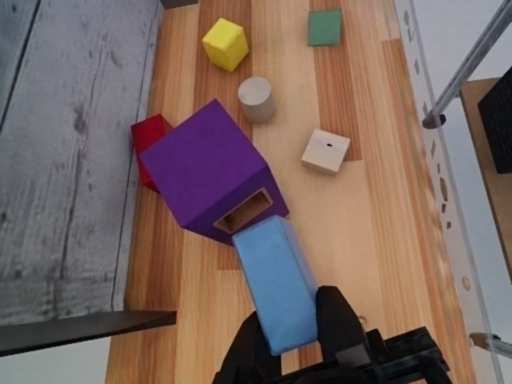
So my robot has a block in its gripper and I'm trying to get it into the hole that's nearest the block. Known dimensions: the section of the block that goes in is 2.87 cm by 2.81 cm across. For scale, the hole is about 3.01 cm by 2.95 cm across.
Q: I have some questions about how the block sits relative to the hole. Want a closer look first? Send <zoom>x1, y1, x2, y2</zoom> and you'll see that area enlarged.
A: <zoom>180, 134, 430, 384</zoom>
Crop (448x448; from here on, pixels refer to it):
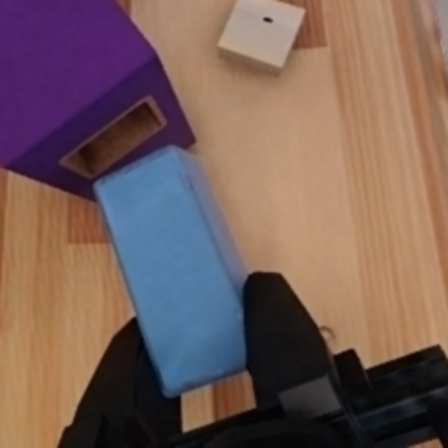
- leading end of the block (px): (146, 167)
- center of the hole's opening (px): (117, 141)
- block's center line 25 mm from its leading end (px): (176, 244)
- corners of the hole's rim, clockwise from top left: (64, 159), (145, 100), (162, 125), (94, 175)
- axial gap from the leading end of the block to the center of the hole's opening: 13 mm
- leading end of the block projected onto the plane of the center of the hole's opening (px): (124, 136)
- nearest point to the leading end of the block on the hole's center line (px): (139, 172)

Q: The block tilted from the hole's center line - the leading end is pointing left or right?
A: right

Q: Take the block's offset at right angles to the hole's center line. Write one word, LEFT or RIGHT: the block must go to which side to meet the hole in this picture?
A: LEFT

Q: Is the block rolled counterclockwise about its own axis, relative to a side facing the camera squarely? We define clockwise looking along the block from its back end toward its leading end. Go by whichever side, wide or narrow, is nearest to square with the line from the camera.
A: yes

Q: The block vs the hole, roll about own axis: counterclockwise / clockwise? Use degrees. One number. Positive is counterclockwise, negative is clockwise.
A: 10.2
